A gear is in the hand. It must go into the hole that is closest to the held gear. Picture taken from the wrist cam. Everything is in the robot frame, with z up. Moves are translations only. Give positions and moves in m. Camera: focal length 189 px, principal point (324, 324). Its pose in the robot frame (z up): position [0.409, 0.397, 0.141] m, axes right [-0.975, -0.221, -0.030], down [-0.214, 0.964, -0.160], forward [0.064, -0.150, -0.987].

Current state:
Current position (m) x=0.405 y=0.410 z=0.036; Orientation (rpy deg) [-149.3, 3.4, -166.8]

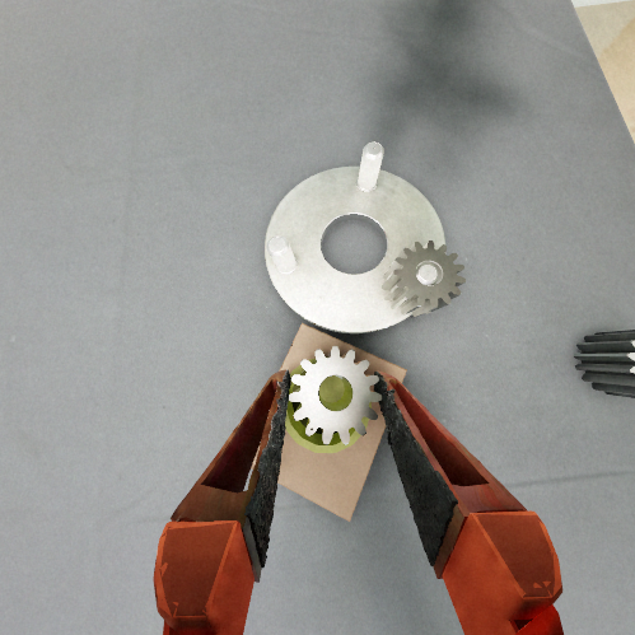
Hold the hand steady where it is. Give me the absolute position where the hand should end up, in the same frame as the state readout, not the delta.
x=0.405 y=0.410 z=0.036

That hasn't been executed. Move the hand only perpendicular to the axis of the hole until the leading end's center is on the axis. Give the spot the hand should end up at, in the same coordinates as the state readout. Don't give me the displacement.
x=0.407 y=0.419 z=0.036
